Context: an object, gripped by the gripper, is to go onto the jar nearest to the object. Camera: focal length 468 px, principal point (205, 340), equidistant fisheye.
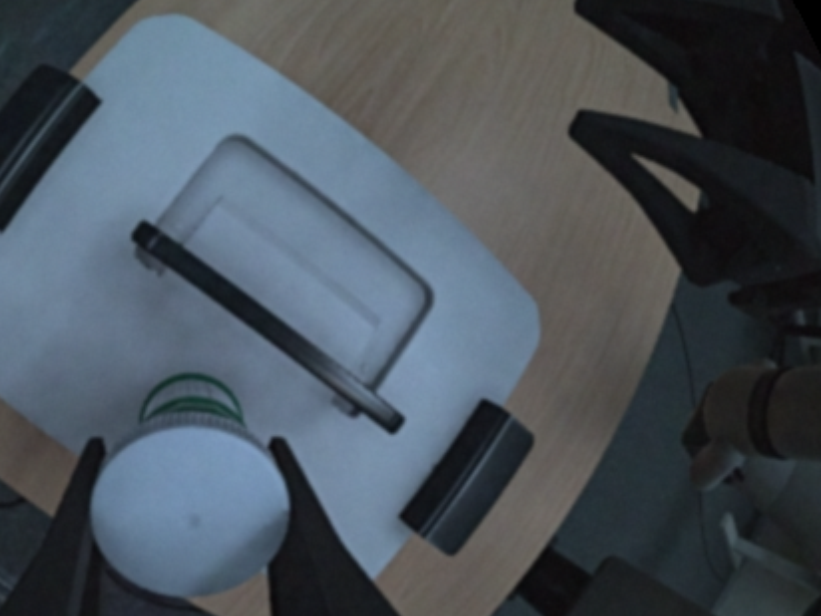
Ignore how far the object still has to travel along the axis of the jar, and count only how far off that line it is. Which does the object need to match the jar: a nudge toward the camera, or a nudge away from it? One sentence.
It needs a nudge away from the camera.

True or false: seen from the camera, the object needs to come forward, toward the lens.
False

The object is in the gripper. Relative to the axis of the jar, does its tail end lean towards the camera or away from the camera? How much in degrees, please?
3 degrees away
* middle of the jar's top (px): (194, 467)
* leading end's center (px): (189, 500)
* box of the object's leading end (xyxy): [96, 411, 282, 575]
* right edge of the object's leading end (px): (282, 494)
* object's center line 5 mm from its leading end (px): (189, 511)
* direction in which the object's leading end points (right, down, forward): [-0.06, -0.13, 0.99]
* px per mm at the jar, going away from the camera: 3.4
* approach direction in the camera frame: [-0.04, -0.08, 1.00]
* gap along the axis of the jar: 28.2 mm
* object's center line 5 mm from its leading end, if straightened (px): (189, 510)
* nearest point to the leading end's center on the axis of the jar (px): (196, 511)
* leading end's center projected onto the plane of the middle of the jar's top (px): (187, 459)
